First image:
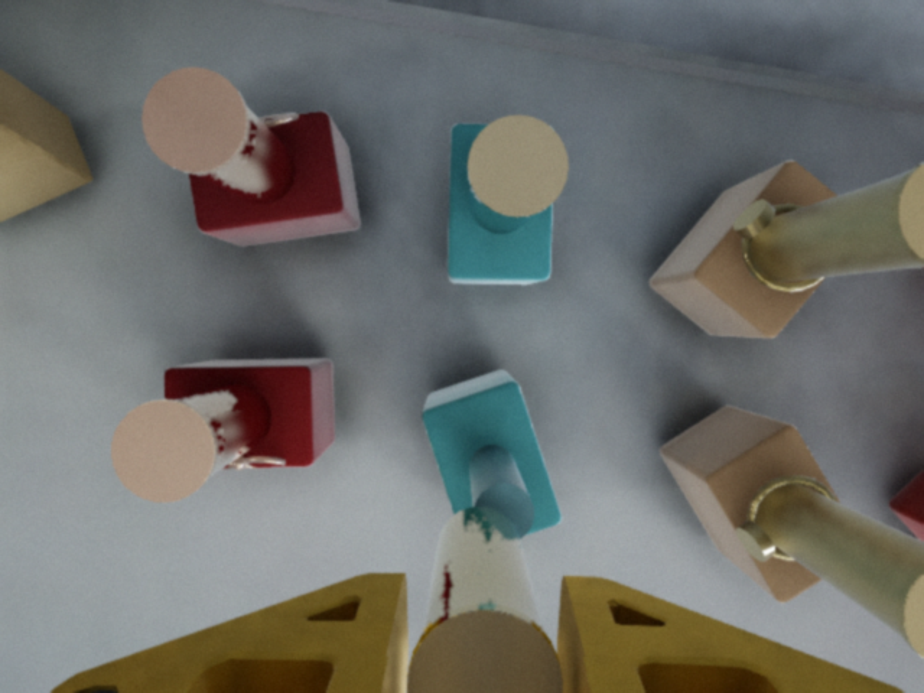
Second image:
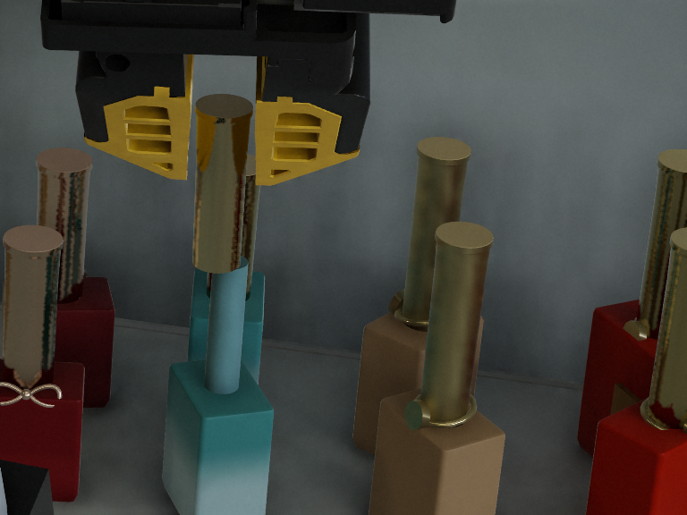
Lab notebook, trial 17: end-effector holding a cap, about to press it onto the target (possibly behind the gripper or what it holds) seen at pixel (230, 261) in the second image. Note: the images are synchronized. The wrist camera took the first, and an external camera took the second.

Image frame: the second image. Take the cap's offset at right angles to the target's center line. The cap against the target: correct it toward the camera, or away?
away
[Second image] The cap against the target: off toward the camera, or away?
toward the camera
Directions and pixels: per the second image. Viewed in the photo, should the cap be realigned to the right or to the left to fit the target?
Right
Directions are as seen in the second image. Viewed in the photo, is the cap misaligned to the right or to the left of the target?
Left
